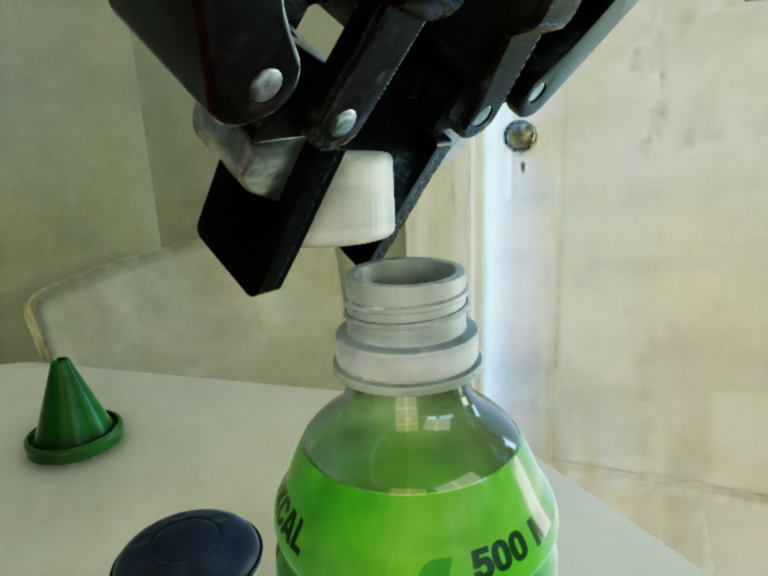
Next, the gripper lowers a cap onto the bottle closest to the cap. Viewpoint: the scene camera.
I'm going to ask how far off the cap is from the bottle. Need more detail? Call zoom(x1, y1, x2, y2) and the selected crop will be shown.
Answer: zoom(130, 10, 580, 460)
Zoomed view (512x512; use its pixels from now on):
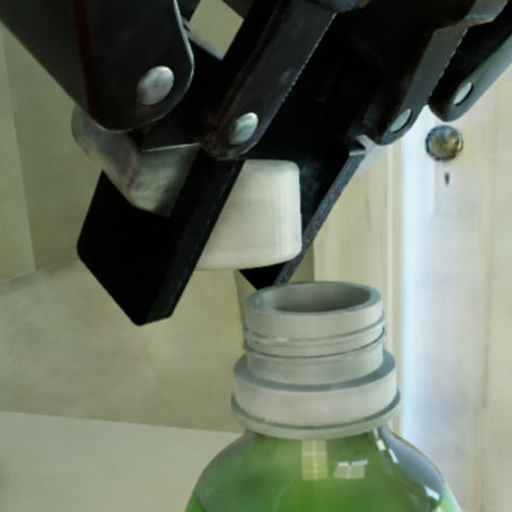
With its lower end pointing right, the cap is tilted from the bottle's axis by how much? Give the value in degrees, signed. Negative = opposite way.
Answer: -1
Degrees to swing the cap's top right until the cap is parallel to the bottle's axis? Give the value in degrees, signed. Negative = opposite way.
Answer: -1
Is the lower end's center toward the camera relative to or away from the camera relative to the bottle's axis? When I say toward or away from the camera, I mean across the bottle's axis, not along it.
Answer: Away
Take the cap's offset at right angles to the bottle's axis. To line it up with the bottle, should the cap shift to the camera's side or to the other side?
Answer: the camera's side
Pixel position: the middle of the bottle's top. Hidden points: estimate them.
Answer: (313, 296)
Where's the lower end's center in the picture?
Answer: (223, 256)
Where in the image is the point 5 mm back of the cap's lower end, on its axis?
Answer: (222, 230)
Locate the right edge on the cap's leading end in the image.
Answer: (301, 253)
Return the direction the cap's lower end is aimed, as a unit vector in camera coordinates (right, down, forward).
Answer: [0.03, 0.96, 0.26]
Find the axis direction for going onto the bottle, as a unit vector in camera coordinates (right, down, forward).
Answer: [0.04, 0.96, 0.28]
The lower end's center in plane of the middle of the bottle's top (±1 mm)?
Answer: No
